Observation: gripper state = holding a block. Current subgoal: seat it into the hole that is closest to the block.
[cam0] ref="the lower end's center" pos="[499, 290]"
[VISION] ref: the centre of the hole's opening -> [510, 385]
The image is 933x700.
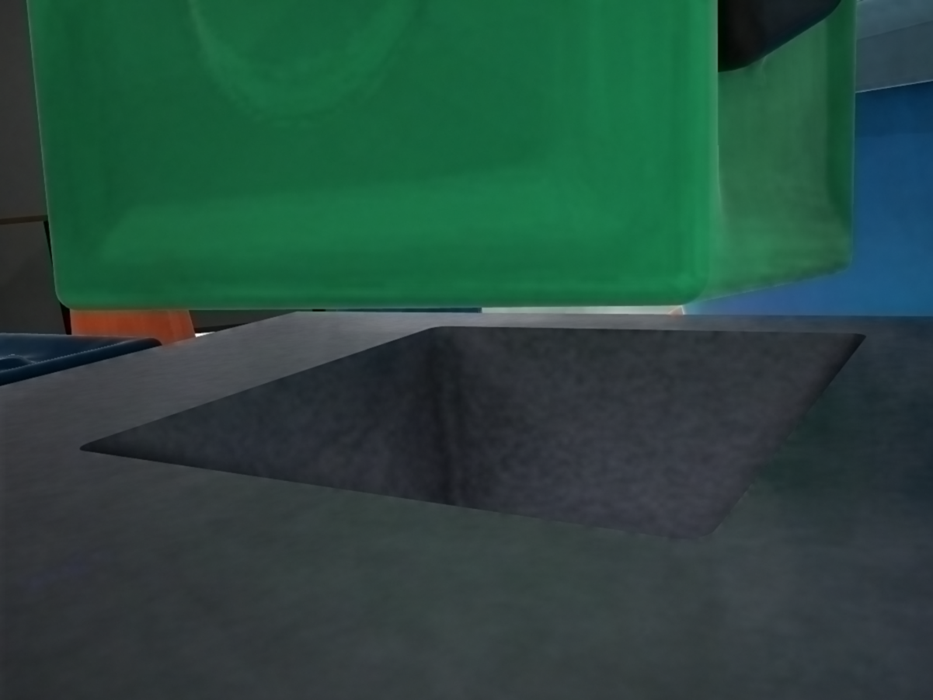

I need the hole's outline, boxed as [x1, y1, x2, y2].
[69, 325, 869, 543]
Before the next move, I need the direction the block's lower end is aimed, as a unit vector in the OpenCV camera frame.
[0.04, 0.99, 0.13]
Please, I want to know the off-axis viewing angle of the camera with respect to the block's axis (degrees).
88.0°
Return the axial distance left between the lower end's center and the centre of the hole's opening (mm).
9 mm
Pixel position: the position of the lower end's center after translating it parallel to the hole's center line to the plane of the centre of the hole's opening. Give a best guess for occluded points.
[507, 384]
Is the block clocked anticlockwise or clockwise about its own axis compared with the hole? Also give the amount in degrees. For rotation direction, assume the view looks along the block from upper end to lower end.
Anticlockwise, 1.2°
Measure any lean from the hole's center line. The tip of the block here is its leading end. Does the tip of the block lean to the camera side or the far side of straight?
It leans to the camera side, by 5.5°.
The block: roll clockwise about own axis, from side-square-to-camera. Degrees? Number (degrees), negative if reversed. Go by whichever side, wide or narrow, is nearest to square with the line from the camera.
30.1
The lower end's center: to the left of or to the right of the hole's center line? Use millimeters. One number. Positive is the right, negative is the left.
0
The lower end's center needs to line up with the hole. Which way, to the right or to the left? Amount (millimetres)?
0 mm
